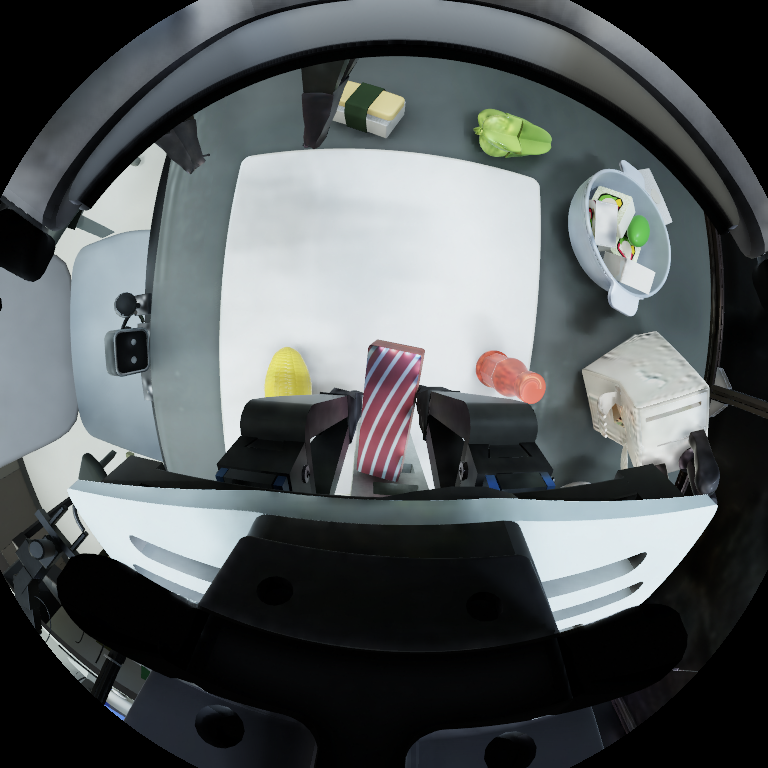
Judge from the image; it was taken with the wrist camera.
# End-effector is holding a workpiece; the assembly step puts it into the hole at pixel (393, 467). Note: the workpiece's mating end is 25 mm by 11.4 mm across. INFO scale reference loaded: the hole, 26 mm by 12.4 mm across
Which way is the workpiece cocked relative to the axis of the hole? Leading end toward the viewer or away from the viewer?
away
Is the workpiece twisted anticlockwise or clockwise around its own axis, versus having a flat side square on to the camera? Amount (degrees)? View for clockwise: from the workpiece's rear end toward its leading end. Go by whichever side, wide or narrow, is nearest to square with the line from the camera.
clockwise, 11°
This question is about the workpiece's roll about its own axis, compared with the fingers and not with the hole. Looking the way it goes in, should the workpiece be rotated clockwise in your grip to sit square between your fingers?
No
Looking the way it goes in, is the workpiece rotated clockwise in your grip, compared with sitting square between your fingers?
Yes
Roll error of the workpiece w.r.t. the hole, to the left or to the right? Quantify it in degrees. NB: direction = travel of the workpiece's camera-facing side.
left, 17°
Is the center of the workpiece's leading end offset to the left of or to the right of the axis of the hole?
left
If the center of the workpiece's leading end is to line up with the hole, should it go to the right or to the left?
right
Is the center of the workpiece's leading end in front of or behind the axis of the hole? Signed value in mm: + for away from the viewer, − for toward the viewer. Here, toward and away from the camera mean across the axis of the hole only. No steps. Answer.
-12.0
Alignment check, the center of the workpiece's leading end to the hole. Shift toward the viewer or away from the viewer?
away
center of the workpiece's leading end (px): (379, 471)
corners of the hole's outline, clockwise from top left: (372, 460), (412, 464), (415, 473), (372, 470)
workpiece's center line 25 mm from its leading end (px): (384, 436)
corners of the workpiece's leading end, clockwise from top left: (362, 459), (402, 470), (397, 483), (355, 471)
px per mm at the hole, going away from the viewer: 0.8
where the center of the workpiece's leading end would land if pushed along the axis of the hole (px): (378, 474)
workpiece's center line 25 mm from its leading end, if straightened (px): (385, 432)
